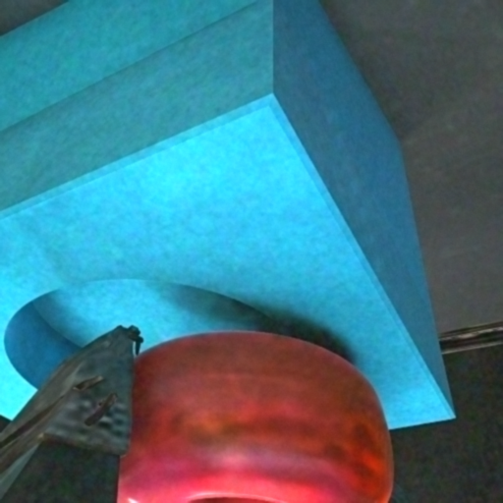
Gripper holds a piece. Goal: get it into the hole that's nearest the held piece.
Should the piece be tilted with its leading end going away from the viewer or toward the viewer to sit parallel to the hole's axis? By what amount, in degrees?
toward, 1°
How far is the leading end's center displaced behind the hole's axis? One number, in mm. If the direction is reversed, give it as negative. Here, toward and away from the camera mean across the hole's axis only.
1.9
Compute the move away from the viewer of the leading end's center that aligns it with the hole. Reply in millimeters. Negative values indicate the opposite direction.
-1.9
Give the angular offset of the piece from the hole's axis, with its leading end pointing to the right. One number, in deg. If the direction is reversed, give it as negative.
1
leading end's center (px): (243, 391)
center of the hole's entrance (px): (157, 368)
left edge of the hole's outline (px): (7, 356)
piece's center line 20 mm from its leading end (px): (238, 487)
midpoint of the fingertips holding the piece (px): (248, 395)
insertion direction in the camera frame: [0.03, -0.76, 0.65]
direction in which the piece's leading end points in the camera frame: [0.04, -0.74, 0.67]
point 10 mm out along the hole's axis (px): (150, 413)
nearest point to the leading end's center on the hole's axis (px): (155, 380)
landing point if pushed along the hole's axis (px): (244, 379)
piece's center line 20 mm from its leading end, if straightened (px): (240, 488)
